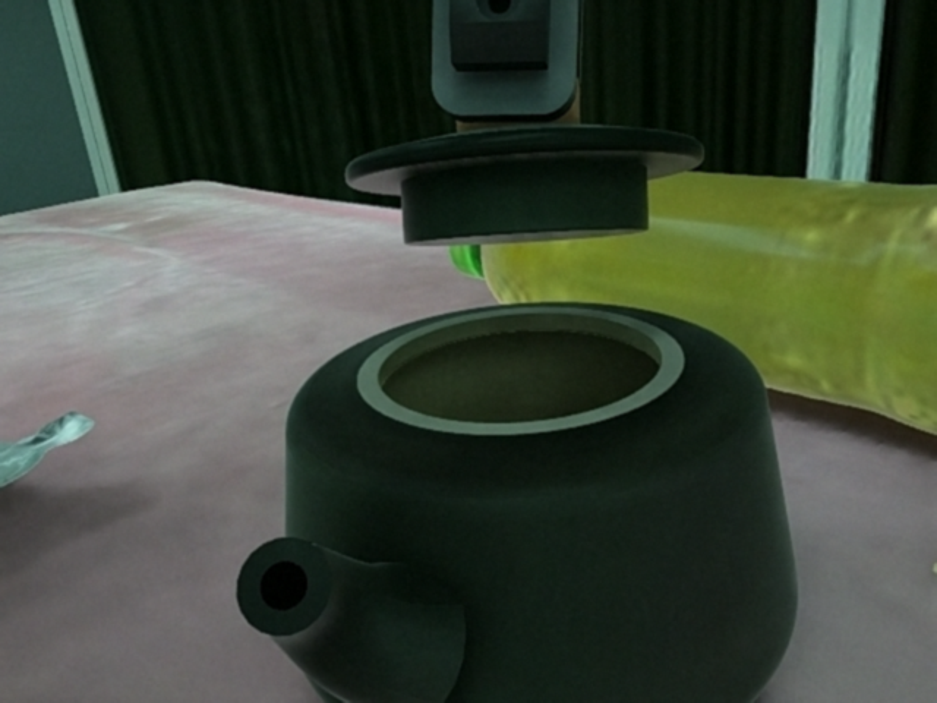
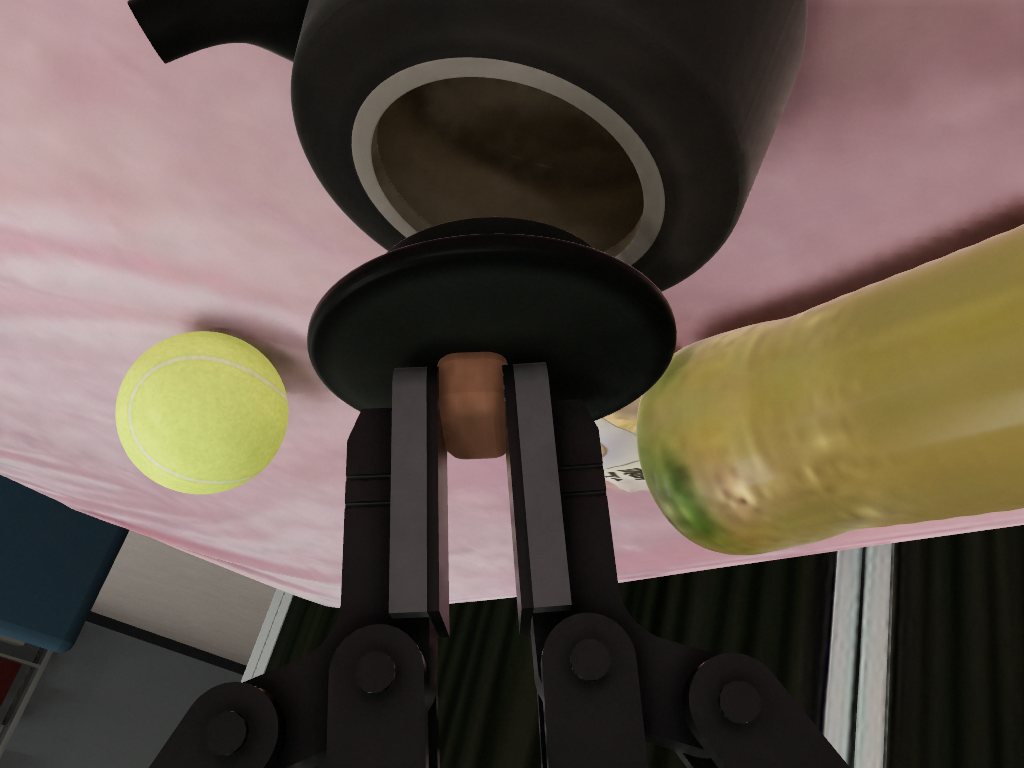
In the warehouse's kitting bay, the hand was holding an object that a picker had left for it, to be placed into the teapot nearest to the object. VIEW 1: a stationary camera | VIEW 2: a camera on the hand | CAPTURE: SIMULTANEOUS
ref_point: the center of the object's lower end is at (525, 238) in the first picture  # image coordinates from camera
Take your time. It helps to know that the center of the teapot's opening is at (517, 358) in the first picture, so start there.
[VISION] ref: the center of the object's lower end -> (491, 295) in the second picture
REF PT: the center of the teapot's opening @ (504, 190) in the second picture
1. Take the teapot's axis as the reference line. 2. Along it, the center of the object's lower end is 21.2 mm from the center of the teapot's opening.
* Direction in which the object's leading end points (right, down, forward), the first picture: [0.05, 0.99, 0.10]
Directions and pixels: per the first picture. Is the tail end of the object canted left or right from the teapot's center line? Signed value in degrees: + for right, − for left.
2
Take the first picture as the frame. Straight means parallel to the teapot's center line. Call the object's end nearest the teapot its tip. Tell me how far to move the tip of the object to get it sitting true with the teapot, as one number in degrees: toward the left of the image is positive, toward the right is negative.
-2°
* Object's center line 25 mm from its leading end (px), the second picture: (494, 425)
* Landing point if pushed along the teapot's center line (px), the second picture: (520, 203)
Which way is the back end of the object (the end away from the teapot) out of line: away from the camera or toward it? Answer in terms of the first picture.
Away from the camera
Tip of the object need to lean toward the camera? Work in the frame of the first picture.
No
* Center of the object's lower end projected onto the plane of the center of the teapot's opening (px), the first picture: (532, 351)
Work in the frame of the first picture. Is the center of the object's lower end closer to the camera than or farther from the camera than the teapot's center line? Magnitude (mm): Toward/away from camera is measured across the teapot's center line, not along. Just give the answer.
Farther, 2.7 mm
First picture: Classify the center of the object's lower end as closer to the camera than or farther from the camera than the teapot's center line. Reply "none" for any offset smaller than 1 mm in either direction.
Farther
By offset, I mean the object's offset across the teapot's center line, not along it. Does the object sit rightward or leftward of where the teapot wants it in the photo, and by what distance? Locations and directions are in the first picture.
Rightward, 2.9 mm
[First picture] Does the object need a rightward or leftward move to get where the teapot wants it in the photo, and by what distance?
Leftward, 2.9 mm
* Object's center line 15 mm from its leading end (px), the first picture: (520, 150)
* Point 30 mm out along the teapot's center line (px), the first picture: (504, 192)
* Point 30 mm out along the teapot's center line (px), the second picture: (460, 325)
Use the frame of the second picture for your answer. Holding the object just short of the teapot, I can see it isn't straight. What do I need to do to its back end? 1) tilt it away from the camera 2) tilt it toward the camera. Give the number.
1
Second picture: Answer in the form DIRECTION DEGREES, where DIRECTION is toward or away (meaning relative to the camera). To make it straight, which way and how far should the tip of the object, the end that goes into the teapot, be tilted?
toward 3
